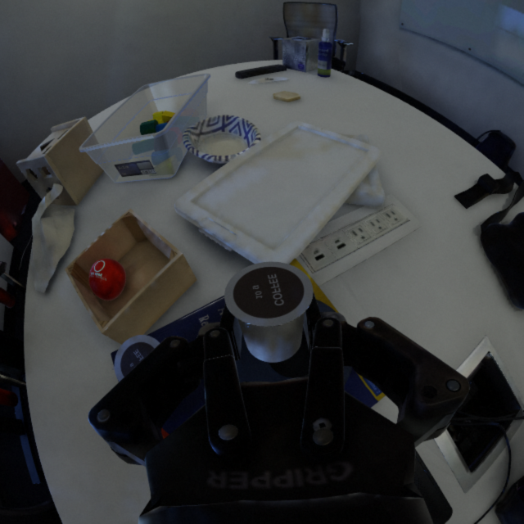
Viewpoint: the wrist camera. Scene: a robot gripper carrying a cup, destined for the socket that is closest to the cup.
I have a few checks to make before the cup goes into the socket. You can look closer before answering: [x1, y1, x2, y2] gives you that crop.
[200, 250, 340, 390]
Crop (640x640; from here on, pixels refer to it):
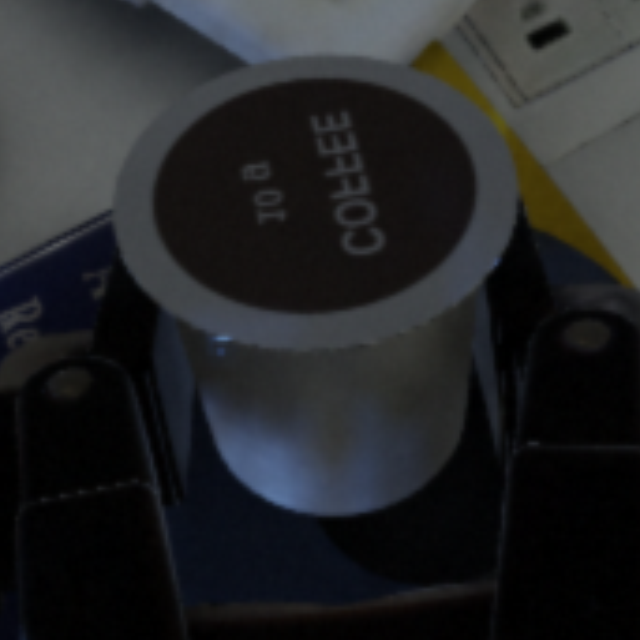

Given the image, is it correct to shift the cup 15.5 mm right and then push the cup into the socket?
Not yet. Tilt the cup's tail end 2.3° right and 18.7° down in the image, pivoting on its leading end. Then make that move, and guide it straight in.

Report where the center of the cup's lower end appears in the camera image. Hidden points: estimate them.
(338, 407)

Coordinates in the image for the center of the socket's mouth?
(429, 461)

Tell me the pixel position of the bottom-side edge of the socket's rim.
(433, 586)

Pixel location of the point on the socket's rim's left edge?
(301, 465)

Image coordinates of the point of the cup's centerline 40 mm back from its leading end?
(317, 224)

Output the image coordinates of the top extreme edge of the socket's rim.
(423, 342)

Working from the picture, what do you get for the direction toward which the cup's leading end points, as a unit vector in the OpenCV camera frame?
[0.09, 0.77, 0.63]

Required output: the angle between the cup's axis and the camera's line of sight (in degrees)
33.9°

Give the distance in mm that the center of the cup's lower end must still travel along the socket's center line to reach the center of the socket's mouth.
Unclear when looking along the axis: probably 20 to 42 mm. A side view would help.

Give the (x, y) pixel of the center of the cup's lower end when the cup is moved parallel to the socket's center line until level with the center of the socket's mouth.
(341, 462)

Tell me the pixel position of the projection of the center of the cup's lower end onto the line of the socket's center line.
(444, 406)

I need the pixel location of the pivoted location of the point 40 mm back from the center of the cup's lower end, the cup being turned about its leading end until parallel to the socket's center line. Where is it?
(332, 317)
